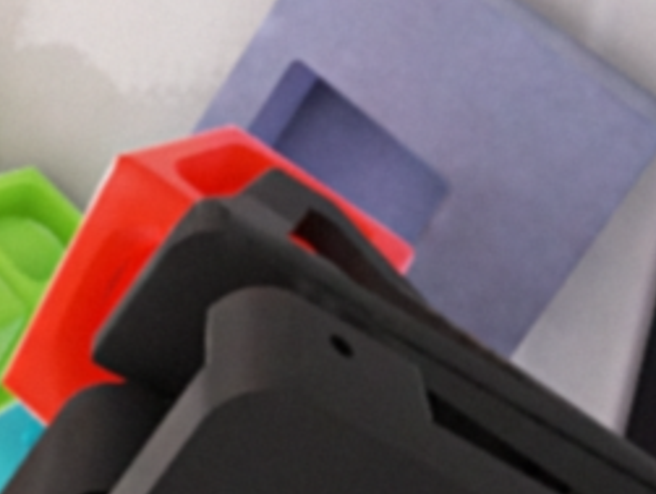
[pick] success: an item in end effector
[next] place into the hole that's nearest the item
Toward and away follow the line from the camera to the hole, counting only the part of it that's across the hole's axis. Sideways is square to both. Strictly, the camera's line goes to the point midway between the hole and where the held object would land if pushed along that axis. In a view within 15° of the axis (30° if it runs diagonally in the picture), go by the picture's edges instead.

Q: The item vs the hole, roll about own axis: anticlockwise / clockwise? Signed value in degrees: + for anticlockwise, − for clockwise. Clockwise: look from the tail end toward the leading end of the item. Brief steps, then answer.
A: Across its leading end, its midline runs from [183, 216] to [364, 351]
Matched to the hole, that would run from [189, 205] to [357, 362]
So it's rolled about 6° anticlockwise
Answer: 6

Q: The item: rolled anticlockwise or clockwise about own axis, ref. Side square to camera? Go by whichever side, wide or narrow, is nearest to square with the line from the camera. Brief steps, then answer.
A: Across its leading end, its midline runs from [183, 216] to [364, 351]
Square to the camera, that would run from [215, 179] to [328, 389]
So it's rolled about 27° anticlockwise
Answer: Anticlockwise

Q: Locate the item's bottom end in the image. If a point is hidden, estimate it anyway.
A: [269, 280]

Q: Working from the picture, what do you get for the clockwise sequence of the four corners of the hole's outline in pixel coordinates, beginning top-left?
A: [295, 55], [452, 184], [339, 348], [194, 210]

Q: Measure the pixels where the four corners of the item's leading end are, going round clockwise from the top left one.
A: [232, 121], [418, 248], [310, 452], [134, 310]

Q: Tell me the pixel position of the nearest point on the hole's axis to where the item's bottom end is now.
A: [248, 234]

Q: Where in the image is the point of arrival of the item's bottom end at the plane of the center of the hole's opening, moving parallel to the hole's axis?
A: [336, 238]
